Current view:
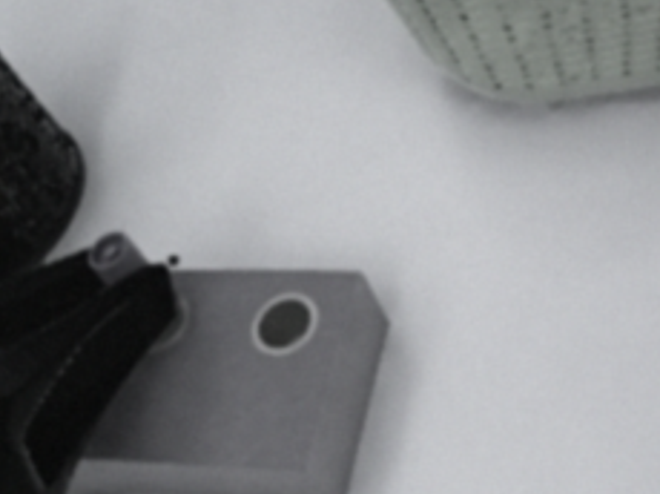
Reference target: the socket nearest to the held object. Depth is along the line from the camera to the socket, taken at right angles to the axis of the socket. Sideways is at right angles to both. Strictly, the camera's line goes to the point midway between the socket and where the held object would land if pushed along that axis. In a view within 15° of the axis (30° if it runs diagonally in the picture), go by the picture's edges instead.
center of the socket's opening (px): x=159, y=322
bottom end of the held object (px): x=158, y=309
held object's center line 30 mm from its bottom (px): x=117, y=260
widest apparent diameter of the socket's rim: 55 px
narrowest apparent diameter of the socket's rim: 39 px
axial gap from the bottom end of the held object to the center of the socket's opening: 5.0 mm
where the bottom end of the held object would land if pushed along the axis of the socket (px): x=165, y=317
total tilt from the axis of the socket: 2°
